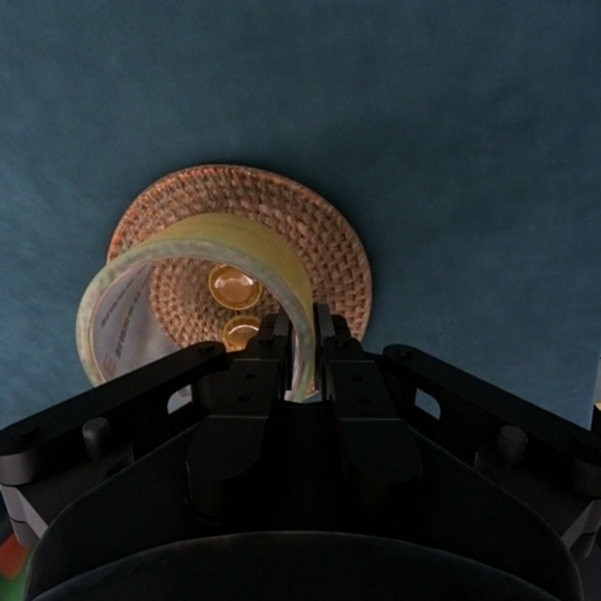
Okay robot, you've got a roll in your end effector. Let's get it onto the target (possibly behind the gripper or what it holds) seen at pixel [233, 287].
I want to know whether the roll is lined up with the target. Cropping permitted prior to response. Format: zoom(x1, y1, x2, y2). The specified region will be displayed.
zoom(20, 150, 310, 440)
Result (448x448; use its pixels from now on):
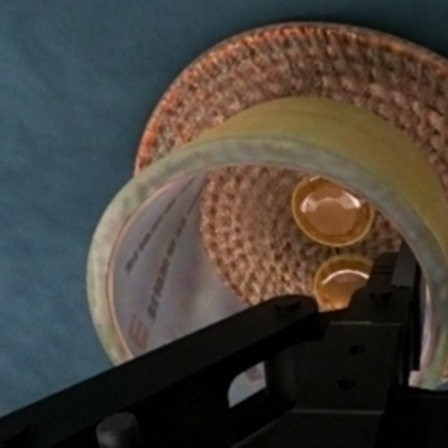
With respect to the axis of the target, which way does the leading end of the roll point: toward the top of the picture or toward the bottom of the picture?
Down
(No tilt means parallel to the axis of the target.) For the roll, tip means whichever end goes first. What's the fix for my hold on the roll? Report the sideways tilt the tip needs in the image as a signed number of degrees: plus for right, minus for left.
4.5°
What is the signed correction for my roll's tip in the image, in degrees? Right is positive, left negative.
4.5°
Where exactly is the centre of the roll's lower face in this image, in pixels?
(317, 233)
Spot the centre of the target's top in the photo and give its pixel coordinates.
(330, 212)
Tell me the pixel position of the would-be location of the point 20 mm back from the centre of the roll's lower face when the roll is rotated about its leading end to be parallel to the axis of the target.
(298, 262)
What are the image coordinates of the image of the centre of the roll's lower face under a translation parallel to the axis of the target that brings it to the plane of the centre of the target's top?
(330, 212)
